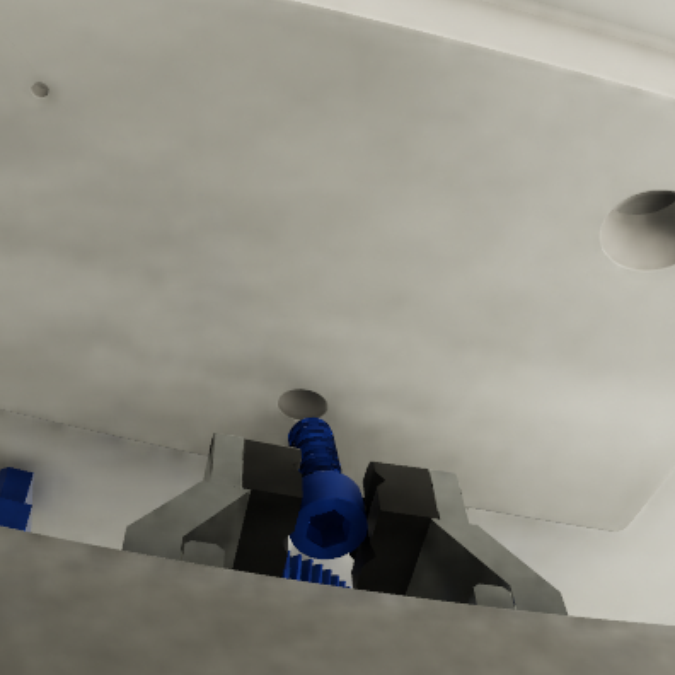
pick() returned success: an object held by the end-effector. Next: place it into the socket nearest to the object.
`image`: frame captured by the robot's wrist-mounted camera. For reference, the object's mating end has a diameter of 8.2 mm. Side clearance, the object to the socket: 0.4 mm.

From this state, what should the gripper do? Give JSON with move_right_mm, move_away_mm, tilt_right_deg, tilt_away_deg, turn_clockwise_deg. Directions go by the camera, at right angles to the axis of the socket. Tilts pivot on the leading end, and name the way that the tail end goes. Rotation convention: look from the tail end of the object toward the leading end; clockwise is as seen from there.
{"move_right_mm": -2.1, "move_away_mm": -0.6, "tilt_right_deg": -9, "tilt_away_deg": 21, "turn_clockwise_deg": 0}

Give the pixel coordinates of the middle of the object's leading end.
(310, 436)

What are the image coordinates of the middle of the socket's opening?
(302, 405)

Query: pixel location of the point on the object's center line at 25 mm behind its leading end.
(326, 519)

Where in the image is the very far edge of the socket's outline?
(300, 420)

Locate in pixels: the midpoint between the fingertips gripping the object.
(324, 482)

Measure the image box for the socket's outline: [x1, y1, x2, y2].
[278, 390, 326, 420]

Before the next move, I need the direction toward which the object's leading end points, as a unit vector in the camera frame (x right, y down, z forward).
[-0.09, -0.37, 0.92]

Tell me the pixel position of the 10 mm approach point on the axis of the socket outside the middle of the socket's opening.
(297, 448)

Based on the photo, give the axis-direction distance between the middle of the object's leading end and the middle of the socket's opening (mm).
6 mm

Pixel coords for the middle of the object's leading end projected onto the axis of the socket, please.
(299, 433)
